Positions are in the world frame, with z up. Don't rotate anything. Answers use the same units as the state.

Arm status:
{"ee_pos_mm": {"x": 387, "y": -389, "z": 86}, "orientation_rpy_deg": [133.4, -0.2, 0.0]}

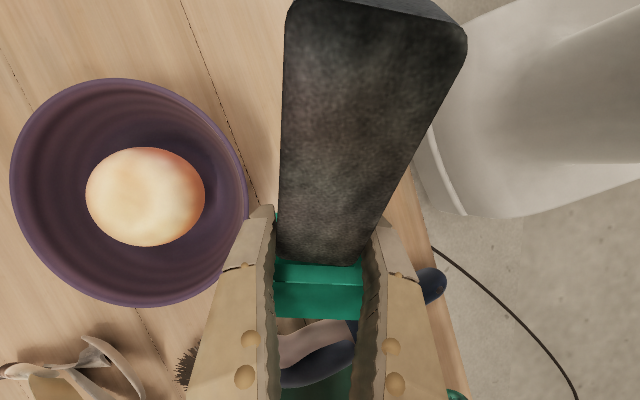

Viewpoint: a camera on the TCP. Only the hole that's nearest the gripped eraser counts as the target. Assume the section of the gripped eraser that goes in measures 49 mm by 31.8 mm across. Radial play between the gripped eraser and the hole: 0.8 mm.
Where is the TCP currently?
{"x": 387, "y": -389, "z": 86}
